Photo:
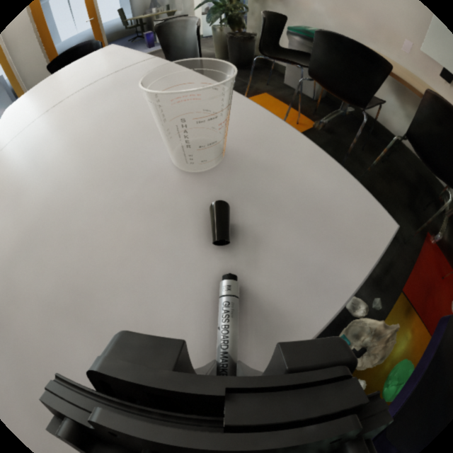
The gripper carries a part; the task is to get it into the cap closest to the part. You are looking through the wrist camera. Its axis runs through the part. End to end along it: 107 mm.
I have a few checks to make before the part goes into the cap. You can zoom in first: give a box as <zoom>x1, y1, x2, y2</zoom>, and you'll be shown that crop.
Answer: <zoom>170, 210, 300, 340</zoom>
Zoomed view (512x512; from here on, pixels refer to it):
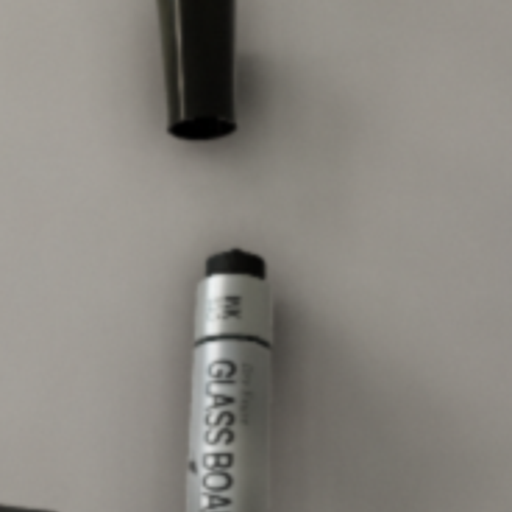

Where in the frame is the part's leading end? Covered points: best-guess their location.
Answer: [236, 248]

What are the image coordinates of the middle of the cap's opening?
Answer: [202, 129]

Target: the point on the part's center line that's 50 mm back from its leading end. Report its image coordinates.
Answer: [228, 472]

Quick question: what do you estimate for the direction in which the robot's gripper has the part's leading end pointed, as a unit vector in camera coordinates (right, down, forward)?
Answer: [0.04, -0.78, 0.62]

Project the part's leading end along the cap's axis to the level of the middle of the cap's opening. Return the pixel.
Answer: [229, 131]

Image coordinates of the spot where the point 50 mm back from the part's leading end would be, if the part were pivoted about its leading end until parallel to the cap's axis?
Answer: [250, 474]

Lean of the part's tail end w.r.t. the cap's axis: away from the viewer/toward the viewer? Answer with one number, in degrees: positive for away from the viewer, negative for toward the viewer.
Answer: -14

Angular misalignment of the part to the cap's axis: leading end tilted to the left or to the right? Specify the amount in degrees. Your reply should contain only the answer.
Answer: right, 5°

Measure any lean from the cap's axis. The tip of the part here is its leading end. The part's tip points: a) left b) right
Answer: b
